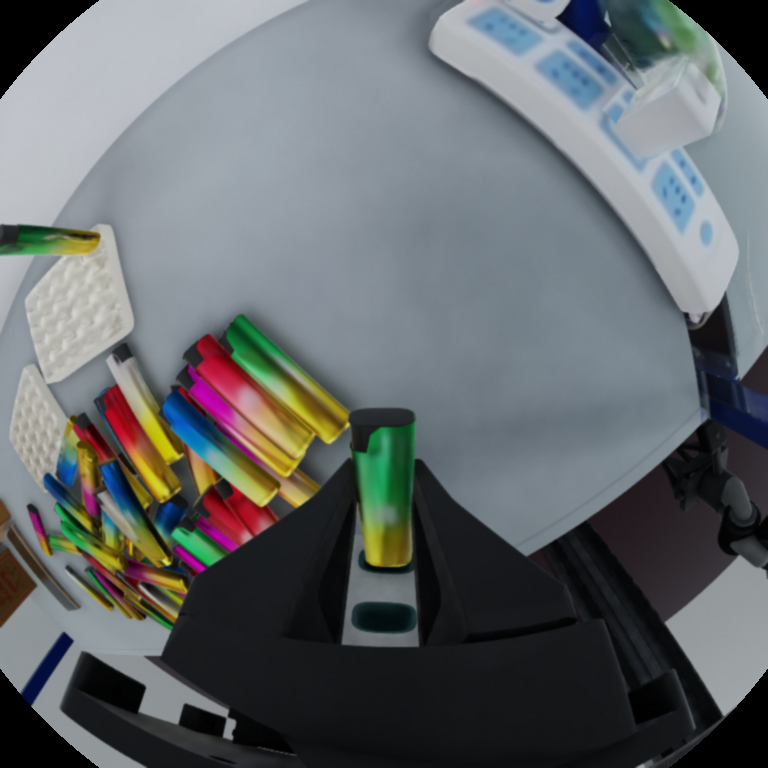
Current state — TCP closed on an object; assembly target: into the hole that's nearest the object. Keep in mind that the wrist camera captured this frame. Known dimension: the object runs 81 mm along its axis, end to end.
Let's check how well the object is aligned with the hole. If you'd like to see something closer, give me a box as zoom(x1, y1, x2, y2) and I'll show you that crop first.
zoom(270, 440, 490, 660)
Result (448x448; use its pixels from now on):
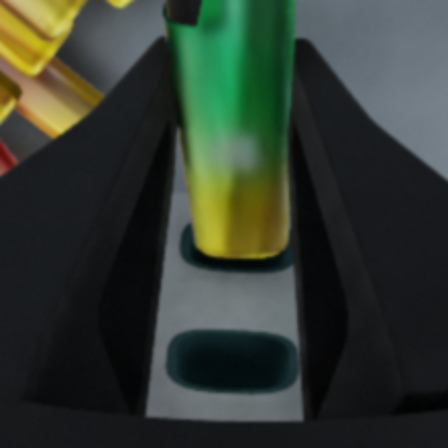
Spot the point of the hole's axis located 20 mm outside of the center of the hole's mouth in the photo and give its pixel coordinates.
(244, 198)
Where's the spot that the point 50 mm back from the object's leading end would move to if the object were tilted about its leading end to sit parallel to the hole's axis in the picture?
(259, 91)
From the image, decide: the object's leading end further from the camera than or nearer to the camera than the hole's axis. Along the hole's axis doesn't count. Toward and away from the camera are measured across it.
Nearer
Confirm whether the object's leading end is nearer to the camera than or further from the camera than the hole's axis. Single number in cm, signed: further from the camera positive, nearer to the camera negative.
-0.42
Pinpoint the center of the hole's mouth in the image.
(238, 245)
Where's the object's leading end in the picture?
(241, 242)
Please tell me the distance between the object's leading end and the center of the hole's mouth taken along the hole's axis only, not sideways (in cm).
0.82 cm
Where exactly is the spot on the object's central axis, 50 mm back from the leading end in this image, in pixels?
(233, 94)
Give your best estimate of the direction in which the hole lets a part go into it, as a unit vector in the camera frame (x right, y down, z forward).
[-0.05, 0.89, 0.45]
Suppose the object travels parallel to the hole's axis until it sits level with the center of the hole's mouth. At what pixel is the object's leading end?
(239, 259)
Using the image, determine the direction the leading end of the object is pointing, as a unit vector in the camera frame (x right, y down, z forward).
[0.04, 0.88, 0.47]
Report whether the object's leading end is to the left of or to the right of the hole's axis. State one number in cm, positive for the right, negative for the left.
0.06
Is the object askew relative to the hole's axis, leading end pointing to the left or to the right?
Right
